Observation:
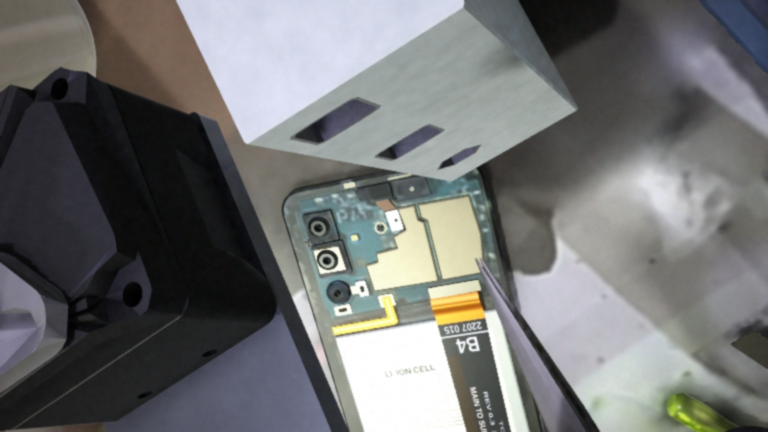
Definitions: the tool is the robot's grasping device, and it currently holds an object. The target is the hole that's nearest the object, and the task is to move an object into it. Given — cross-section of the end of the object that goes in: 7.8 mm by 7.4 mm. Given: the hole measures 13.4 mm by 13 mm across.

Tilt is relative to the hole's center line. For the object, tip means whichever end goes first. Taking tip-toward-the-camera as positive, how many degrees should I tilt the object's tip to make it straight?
2 degrees

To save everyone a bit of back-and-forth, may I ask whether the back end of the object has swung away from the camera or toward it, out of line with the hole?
Toward

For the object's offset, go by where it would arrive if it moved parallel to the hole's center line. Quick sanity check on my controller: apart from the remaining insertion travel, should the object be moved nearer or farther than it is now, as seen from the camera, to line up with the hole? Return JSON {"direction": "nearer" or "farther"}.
{"direction": "farther"}

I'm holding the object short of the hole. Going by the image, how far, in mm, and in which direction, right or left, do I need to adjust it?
1.7 mm, left
